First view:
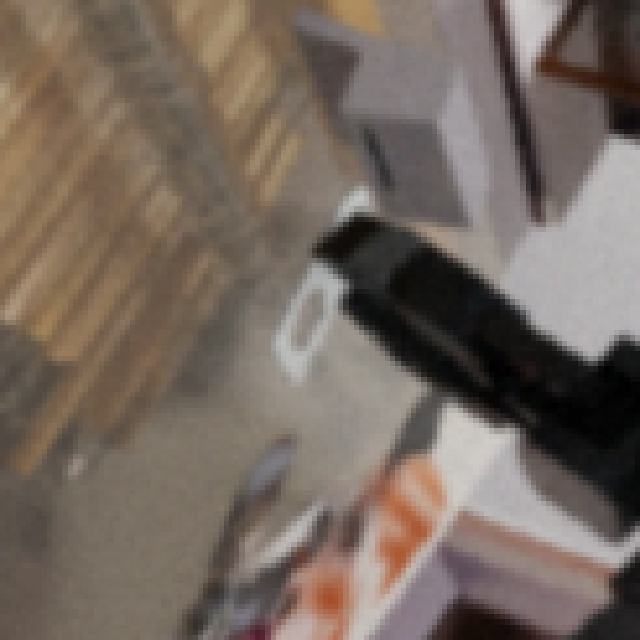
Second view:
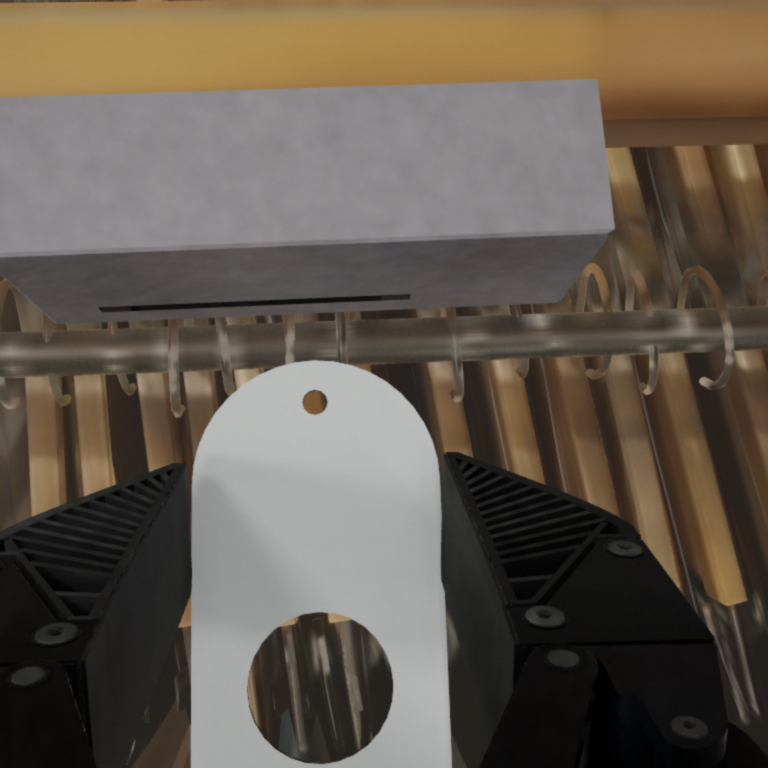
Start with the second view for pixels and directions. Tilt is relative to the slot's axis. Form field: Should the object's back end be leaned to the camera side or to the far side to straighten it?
The back end should be leaned 3° to the camera side.

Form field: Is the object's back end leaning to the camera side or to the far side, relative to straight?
The back end leans 3° to the far side.

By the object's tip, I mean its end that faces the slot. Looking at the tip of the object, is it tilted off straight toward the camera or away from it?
Toward

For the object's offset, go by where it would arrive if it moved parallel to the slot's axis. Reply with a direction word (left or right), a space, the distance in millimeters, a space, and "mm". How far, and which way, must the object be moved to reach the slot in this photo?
left 11.4 mm

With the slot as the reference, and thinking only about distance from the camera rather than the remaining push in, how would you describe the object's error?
Further from the camera than the target

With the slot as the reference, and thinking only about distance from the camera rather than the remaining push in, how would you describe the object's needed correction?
Closer to the camera
